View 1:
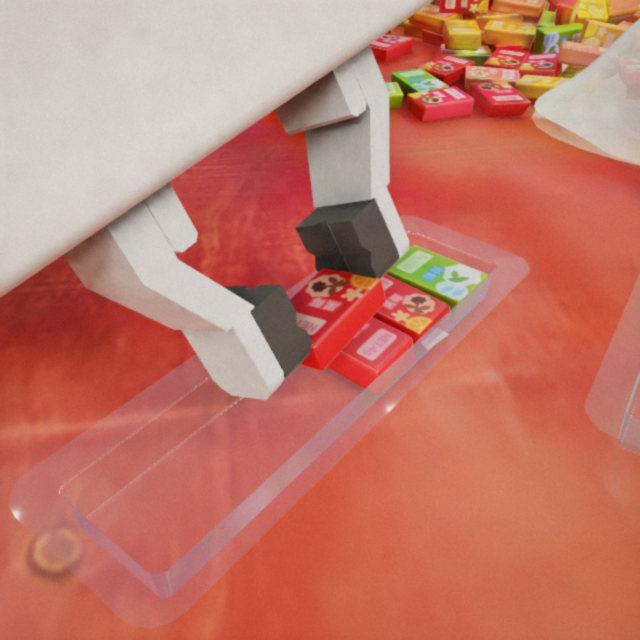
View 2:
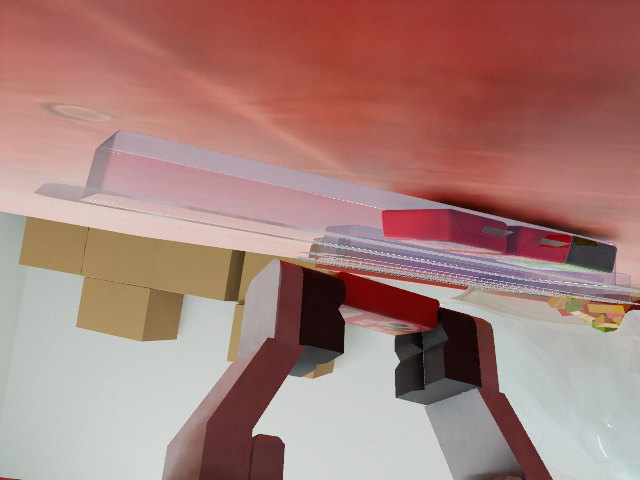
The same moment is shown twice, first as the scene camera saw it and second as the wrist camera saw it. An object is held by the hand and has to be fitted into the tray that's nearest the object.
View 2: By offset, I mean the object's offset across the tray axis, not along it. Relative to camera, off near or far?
Far

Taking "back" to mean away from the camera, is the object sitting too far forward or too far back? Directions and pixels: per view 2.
too far back

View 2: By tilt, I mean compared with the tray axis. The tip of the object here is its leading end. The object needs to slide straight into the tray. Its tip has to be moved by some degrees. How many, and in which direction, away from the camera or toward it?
15.0 degrees, toward the camera.

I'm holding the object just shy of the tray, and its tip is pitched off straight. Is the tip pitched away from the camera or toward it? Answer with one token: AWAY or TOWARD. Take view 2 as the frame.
AWAY

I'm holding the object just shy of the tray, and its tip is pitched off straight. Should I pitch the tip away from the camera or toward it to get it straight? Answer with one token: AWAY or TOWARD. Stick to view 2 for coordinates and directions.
TOWARD
